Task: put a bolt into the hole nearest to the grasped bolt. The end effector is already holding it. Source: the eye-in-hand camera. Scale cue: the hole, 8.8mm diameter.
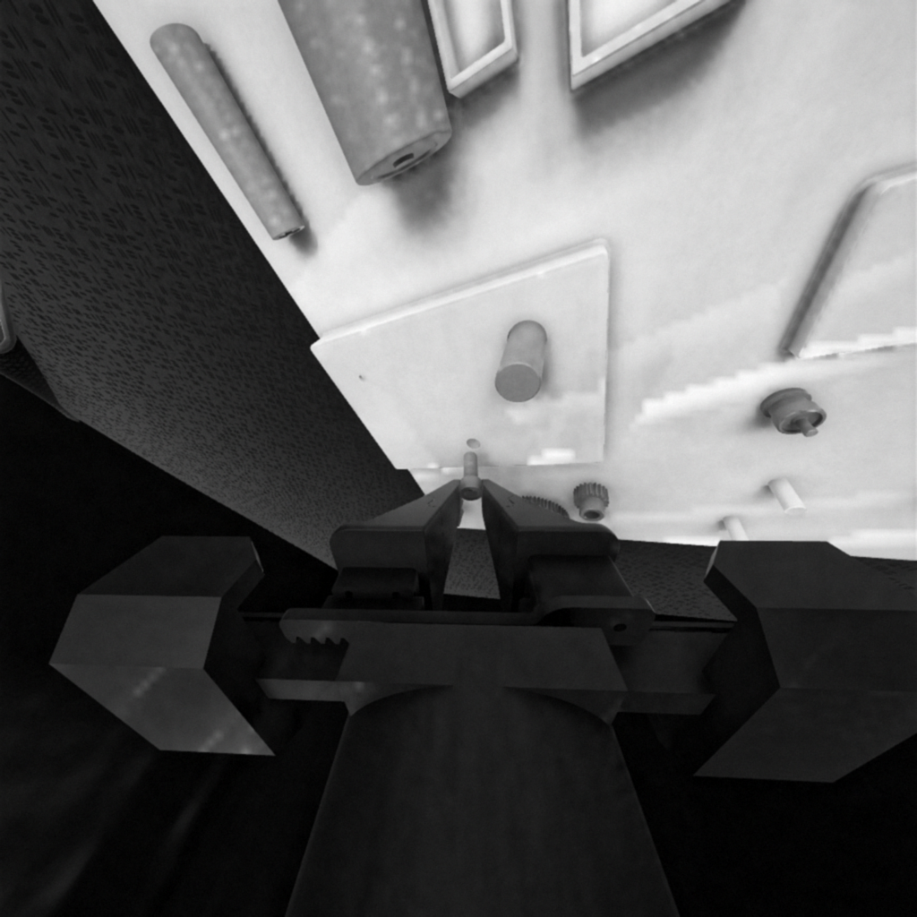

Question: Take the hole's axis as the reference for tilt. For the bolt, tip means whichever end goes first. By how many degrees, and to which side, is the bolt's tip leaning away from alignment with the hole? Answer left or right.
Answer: 14 degrees, left

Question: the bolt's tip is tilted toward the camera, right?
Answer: no

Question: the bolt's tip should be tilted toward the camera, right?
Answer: yes

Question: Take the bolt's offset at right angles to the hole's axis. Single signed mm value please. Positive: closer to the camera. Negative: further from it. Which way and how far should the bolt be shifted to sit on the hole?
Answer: -2.2
